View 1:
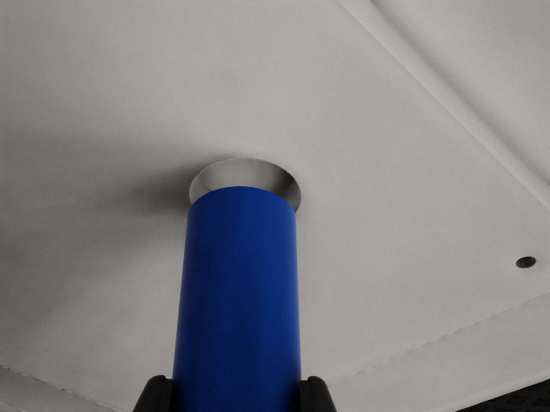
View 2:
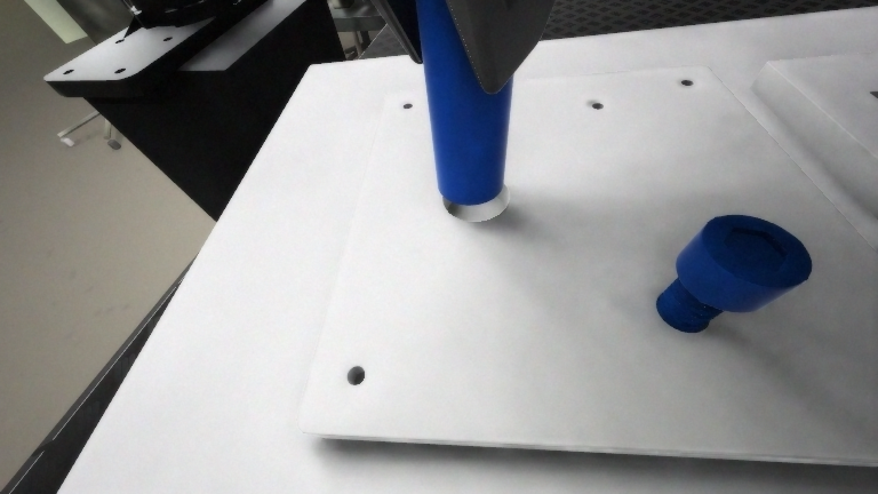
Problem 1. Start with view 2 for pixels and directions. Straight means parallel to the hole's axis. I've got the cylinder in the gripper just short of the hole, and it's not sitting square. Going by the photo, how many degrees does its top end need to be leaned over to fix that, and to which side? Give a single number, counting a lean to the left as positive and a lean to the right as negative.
2°
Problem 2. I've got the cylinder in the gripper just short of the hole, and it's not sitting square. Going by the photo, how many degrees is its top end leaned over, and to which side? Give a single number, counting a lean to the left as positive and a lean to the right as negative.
-2°
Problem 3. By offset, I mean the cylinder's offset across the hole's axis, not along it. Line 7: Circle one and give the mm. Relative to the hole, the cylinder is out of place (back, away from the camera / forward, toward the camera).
Forward, toward the camera, 1.5 mm
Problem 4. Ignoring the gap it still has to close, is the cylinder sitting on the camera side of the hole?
Yes
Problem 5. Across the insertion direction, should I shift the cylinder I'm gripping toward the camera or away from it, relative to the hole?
I should shift it away from the camera.
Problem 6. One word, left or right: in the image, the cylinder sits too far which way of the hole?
left
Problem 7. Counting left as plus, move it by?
-1.3 mm
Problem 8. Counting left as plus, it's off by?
1.3 mm
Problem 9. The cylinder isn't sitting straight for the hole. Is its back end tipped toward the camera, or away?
Away
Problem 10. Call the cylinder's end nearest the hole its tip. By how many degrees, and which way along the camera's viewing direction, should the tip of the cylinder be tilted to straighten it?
3° away from the camera
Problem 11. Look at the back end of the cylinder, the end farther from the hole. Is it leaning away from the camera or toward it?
Away
